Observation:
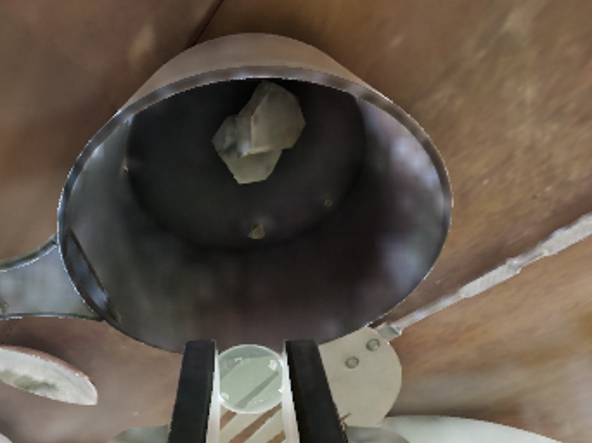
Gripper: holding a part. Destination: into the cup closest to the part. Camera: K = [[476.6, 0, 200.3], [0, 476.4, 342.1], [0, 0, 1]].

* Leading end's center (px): (248, 370)
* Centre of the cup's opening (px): (247, 260)
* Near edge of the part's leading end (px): (248, 340)
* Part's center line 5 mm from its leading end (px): (248, 384)
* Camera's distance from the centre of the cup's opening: 11.5 cm
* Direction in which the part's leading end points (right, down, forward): [0.06, -0.62, 0.78]
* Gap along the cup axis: 20.5 mm
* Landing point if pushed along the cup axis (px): (247, 305)
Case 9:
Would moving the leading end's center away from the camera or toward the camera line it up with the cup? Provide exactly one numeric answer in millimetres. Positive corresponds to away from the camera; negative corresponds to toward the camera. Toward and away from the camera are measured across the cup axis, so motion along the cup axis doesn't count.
-15.9
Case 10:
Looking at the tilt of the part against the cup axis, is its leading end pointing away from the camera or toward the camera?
Away
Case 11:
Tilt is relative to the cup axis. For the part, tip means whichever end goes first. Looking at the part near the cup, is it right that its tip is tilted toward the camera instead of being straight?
No
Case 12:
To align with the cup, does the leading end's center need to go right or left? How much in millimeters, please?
Right, 0.1 mm
